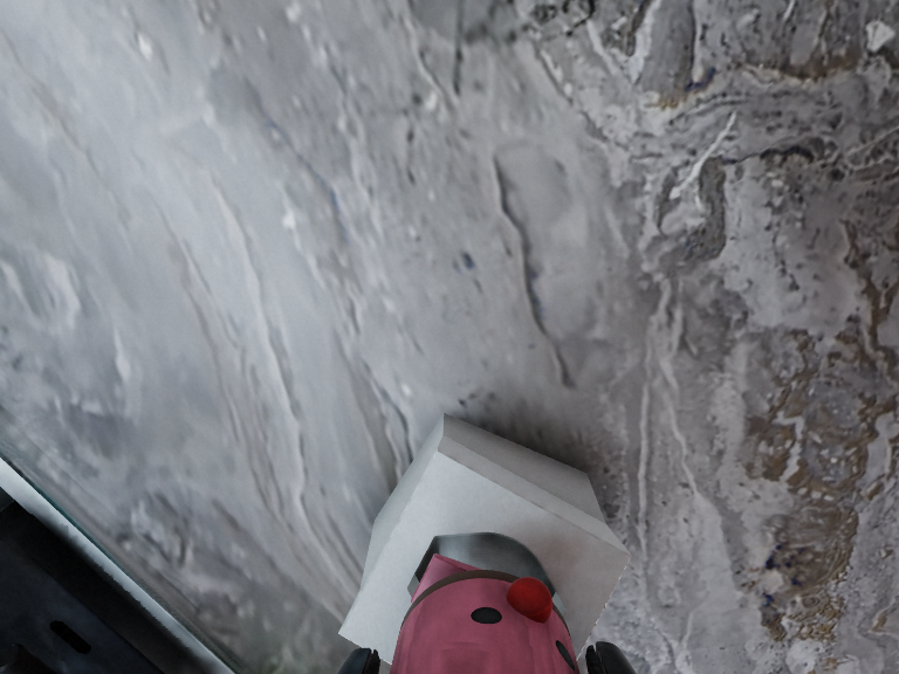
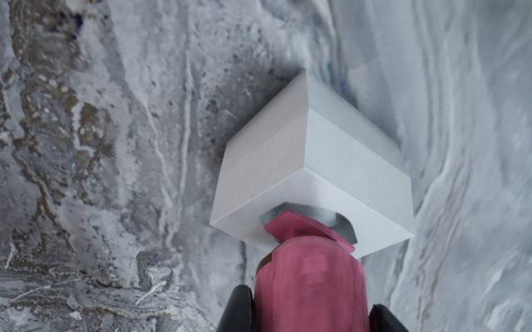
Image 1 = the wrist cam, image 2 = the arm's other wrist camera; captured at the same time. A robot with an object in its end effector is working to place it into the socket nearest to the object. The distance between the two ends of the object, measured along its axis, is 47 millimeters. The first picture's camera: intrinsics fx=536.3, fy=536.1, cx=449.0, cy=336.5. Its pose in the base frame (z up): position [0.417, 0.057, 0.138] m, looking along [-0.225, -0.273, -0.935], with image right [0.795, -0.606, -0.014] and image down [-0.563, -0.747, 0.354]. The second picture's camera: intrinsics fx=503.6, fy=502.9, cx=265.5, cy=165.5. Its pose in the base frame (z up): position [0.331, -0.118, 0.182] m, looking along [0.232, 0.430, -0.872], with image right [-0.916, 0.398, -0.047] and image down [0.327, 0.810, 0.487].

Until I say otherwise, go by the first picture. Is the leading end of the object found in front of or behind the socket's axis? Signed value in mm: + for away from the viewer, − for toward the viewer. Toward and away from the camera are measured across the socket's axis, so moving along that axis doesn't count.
0.3
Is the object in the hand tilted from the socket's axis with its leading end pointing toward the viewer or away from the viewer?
toward
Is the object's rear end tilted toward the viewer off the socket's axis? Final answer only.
no
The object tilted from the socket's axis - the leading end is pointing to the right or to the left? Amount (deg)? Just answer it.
1° right
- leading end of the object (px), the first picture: (483, 603)
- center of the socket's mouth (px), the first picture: (485, 598)
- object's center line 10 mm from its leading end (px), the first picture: (483, 632)
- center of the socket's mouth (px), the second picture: (308, 229)
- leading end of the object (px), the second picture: (310, 234)
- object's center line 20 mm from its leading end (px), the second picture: (309, 287)
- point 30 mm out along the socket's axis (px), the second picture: (303, 318)
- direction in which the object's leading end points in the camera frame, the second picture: [0.07, -0.71, 0.71]
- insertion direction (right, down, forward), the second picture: [0.11, -0.79, 0.61]
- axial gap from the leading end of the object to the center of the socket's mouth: 1.6 mm
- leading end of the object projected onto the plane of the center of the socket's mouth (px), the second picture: (310, 229)
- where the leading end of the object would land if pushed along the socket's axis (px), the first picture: (483, 599)
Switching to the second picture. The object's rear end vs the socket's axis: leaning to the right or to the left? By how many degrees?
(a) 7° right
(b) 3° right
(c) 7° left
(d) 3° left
b
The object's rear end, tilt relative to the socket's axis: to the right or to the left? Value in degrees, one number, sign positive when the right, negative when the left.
3
